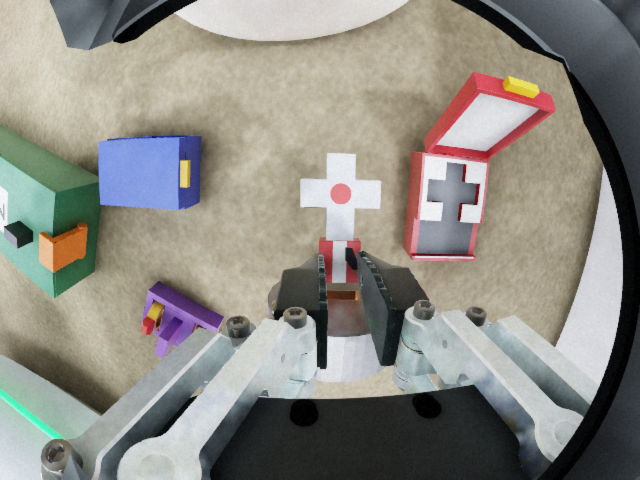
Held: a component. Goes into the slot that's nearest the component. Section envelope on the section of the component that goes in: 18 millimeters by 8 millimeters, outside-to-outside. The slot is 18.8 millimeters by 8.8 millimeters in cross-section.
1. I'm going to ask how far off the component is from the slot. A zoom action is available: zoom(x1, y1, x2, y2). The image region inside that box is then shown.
zoom(190, 100, 440, 350)
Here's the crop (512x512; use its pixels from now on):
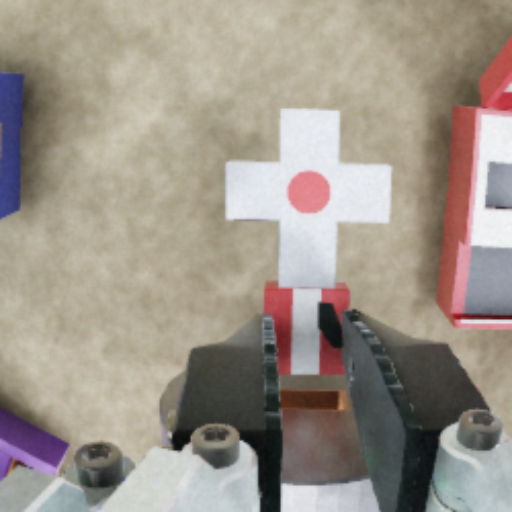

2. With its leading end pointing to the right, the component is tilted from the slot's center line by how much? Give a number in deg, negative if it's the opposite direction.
1

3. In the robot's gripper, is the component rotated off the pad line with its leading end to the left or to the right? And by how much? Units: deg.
0°

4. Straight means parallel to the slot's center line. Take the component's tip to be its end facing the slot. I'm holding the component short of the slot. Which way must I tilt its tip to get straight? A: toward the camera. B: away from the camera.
B

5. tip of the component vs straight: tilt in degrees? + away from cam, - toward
-4°

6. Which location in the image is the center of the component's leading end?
(304, 368)

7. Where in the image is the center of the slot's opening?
(301, 399)

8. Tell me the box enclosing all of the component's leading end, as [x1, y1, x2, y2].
[263, 361, 346, 375]

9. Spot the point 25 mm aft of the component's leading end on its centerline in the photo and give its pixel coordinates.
(307, 257)

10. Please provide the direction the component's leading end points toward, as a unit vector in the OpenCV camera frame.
[-0.01, 0.97, 0.24]

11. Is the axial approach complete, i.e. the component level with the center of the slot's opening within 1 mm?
no

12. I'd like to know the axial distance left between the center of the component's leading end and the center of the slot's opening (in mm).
8.1

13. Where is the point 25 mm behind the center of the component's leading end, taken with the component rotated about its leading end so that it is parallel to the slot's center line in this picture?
(309, 259)

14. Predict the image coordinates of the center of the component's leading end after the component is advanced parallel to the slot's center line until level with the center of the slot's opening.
(302, 400)

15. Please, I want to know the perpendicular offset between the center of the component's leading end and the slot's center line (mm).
0.5
